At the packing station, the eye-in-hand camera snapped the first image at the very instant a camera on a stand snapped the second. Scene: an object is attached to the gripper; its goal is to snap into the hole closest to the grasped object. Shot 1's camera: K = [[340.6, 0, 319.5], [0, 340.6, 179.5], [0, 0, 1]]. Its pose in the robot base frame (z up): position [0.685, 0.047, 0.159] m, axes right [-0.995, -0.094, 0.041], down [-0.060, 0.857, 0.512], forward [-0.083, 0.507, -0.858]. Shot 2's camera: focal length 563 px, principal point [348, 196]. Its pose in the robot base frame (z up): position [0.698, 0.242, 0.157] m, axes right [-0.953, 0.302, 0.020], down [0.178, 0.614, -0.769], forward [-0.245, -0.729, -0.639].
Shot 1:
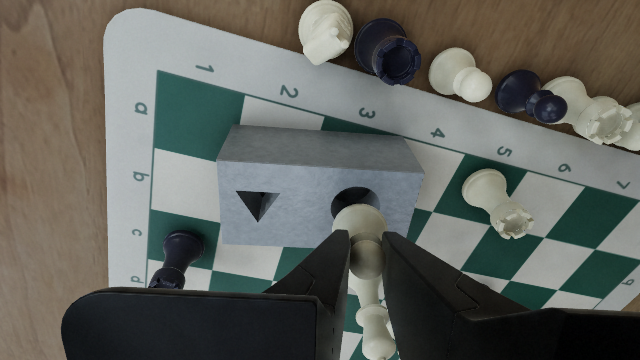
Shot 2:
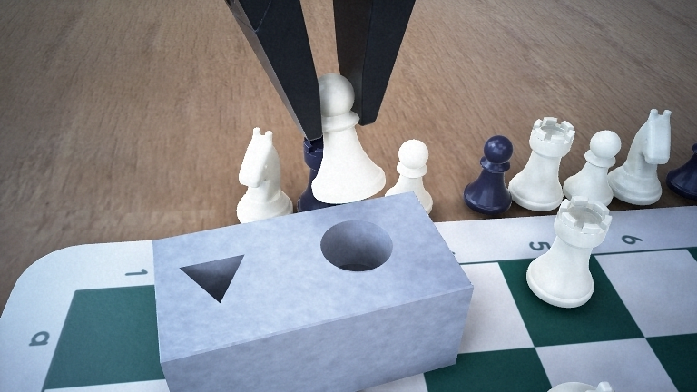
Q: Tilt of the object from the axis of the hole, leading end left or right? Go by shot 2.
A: Right

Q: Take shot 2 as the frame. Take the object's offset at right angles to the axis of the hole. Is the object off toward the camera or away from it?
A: away

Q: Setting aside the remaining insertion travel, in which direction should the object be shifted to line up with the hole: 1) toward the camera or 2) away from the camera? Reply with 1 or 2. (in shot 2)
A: 1

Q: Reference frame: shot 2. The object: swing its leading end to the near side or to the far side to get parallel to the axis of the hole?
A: Far side

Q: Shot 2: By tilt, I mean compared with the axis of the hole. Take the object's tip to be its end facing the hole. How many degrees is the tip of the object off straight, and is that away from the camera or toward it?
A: 16°, toward the camera

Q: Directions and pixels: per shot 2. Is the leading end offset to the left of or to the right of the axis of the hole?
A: Left

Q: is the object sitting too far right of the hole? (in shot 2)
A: no

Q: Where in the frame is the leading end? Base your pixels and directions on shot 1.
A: [359, 228]

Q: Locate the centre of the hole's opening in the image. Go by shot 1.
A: [355, 207]

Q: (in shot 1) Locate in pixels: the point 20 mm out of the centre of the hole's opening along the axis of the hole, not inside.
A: [362, 238]

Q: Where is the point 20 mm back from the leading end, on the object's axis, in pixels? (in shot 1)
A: [364, 250]

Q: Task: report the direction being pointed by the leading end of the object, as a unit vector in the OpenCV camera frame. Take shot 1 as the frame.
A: [0.03, -0.21, 0.98]

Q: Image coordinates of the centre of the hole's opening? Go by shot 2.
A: [356, 244]

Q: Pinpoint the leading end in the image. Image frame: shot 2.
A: [349, 189]

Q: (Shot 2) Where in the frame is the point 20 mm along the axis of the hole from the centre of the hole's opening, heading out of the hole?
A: [358, 192]

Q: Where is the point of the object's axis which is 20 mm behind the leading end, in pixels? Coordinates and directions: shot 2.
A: [336, 120]

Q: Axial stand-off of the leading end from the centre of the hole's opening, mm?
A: 18.7 mm

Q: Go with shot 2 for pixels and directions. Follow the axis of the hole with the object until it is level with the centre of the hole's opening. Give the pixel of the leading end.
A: [348, 237]

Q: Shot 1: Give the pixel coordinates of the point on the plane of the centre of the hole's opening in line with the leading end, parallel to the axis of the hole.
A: [353, 201]
